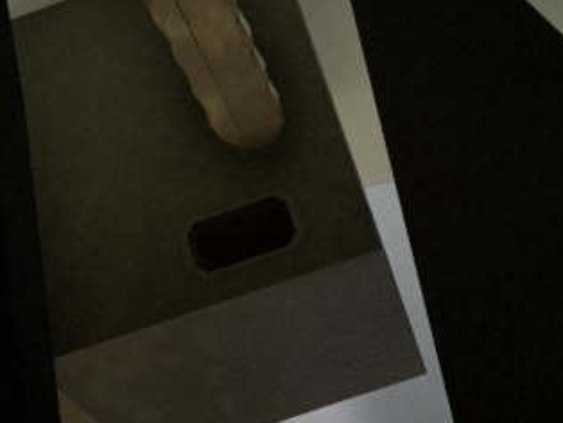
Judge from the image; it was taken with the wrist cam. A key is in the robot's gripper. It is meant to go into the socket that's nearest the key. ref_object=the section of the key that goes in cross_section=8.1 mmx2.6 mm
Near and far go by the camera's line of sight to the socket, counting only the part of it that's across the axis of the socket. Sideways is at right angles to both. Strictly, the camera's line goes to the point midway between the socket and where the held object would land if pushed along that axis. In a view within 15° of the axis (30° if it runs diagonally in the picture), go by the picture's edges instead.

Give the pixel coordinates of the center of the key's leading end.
(259, 141)
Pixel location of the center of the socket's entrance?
(240, 234)
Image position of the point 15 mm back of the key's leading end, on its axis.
(226, 73)
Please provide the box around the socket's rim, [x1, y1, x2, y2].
[184, 192, 298, 276]
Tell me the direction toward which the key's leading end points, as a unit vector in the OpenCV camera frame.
[0.24, 0.47, 0.85]
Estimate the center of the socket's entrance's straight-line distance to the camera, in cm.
14.8 cm
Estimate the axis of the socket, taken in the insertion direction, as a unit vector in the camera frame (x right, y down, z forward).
[0.23, 0.44, 0.87]
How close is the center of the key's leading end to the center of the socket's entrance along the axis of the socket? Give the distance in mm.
1.8 mm
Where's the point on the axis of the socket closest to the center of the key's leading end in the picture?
(237, 227)
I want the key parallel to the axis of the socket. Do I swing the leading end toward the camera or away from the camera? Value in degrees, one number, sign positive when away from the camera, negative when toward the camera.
2.1
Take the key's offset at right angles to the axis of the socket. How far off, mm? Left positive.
-6.7 mm
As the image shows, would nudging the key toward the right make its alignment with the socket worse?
Yes
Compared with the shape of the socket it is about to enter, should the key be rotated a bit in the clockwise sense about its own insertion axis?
No
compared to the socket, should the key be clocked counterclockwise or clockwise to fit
counterclockwise
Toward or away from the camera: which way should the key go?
Toward the camera
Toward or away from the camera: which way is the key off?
Away from the camera
